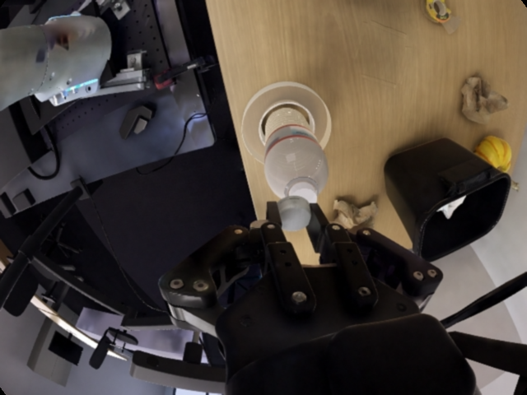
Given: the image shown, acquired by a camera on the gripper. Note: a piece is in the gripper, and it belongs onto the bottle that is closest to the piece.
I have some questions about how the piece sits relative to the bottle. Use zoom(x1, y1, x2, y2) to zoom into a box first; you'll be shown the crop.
zoom(240, 170, 340, 270)
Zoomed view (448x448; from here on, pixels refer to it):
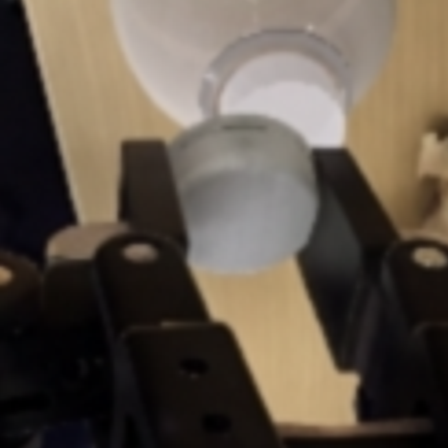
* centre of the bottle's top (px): (284, 134)
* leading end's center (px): (234, 175)
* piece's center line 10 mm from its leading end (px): (240, 217)
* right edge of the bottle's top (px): (345, 123)
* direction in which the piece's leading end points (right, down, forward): [-0.01, -0.66, 0.75]
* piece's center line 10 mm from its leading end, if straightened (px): (239, 213)
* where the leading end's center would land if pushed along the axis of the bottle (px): (230, 145)
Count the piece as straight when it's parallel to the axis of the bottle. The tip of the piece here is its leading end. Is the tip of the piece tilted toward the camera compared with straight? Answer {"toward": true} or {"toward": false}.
{"toward": true}
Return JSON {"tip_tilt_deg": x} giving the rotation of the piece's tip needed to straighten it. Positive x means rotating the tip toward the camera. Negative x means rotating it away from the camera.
{"tip_tilt_deg": -5.4}
